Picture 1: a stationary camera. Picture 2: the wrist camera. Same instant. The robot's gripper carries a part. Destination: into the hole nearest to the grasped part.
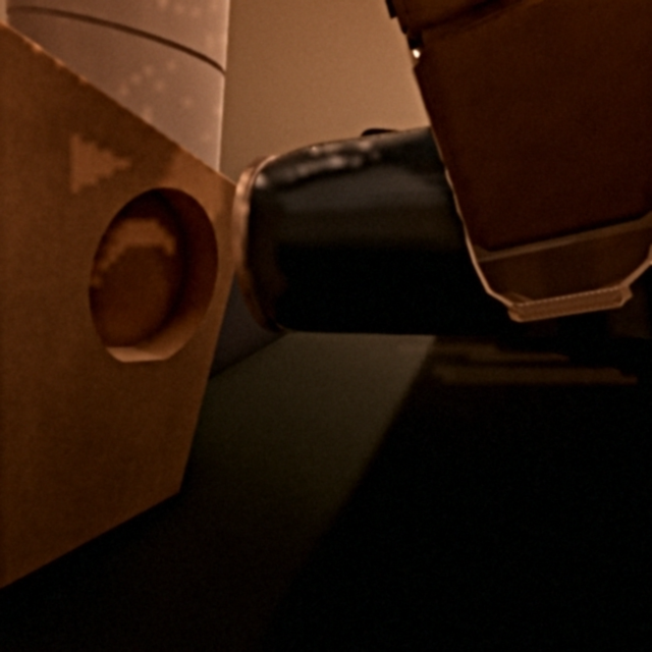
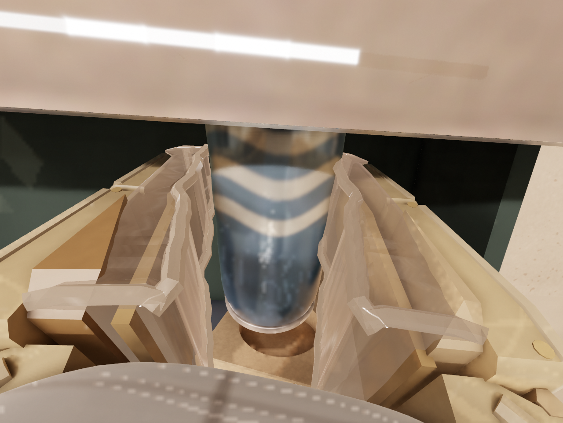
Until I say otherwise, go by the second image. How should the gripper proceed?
Tilt the part's back end 14.5° away from the camera, pivoting on its leading end. Move the part 7.0 mm right and 16.5 mm away from the camera. Then push it straight in.
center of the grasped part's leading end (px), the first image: (279, 248)
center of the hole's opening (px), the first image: (165, 279)
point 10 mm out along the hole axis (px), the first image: (191, 287)
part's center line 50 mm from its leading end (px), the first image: (457, 237)
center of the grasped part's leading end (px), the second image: (270, 292)
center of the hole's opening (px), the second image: (280, 322)
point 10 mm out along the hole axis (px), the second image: (281, 310)
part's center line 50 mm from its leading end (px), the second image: (272, 219)
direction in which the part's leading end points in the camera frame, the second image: [-0.04, 0.86, 0.51]
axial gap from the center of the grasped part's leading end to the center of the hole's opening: 34.1 mm
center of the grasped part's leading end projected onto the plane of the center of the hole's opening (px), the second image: (268, 341)
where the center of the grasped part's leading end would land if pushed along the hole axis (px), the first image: (184, 226)
